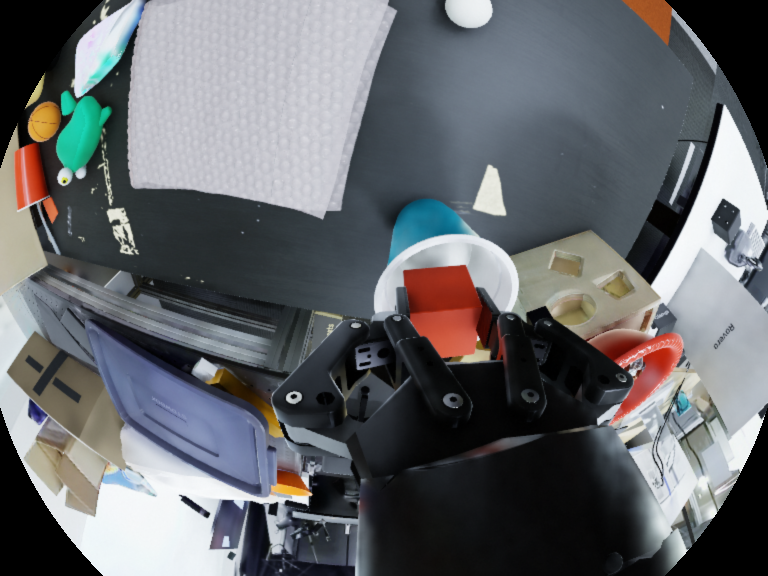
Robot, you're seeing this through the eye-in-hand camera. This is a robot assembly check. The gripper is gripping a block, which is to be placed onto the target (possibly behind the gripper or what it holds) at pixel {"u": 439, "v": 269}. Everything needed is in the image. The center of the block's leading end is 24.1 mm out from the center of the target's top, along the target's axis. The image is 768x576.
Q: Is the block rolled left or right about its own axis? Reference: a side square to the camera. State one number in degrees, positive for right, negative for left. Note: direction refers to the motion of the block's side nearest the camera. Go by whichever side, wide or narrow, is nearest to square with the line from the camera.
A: 9
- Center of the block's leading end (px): [435, 291]
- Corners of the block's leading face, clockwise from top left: [402, 269], [466, 264], [462, 311], [407, 316]
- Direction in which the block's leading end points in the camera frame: [0.01, -0.61, 0.79]
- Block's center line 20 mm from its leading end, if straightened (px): [439, 310]
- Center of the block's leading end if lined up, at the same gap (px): [445, 287]
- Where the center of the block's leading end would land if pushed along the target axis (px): [430, 273]
